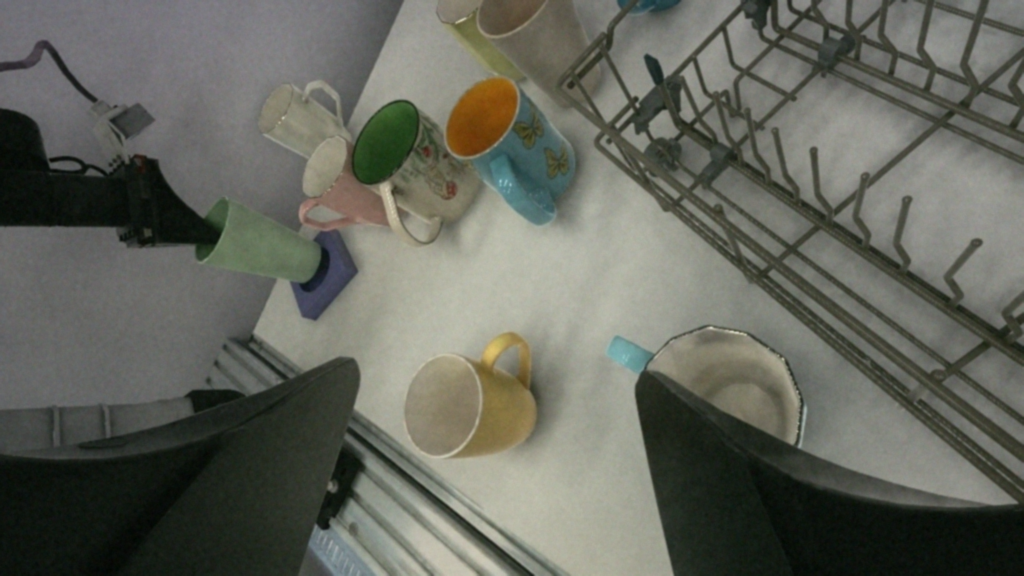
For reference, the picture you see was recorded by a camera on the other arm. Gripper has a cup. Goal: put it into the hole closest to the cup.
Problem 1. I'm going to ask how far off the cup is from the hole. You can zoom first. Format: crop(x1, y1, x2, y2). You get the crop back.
crop(180, 150, 390, 360)
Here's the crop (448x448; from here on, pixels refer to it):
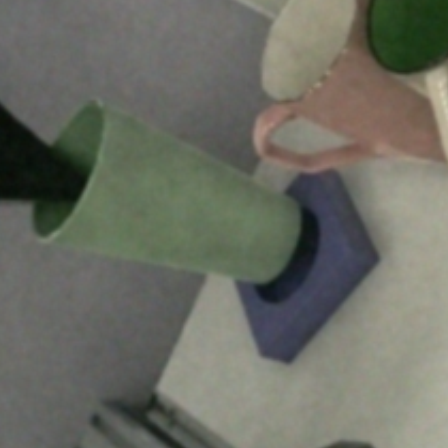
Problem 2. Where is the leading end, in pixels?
(275, 241)
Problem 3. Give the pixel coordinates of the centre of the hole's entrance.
(285, 254)
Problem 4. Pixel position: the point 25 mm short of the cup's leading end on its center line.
(240, 228)
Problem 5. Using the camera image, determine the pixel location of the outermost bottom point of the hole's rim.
(265, 302)
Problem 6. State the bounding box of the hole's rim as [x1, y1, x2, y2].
[253, 206, 319, 303]
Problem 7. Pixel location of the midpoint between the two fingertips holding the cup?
(89, 178)
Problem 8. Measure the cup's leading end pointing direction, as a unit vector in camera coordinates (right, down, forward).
[0.59, 0.28, 0.75]
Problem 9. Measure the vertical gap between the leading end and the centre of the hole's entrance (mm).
3.1 mm
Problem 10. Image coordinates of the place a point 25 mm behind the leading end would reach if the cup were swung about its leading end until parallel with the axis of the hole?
(242, 228)
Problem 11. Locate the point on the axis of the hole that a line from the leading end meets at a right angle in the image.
(281, 253)
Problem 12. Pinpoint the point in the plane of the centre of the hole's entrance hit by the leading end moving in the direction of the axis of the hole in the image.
(279, 242)
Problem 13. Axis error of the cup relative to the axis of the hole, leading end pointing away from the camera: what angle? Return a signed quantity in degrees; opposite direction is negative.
-4
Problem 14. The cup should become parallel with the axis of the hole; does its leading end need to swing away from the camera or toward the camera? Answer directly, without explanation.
Away
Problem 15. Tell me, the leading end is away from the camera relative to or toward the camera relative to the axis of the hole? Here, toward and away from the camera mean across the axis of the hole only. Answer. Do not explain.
Away
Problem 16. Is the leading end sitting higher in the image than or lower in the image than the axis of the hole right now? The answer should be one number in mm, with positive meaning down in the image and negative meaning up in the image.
-6.2
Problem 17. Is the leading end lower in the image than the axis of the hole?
No
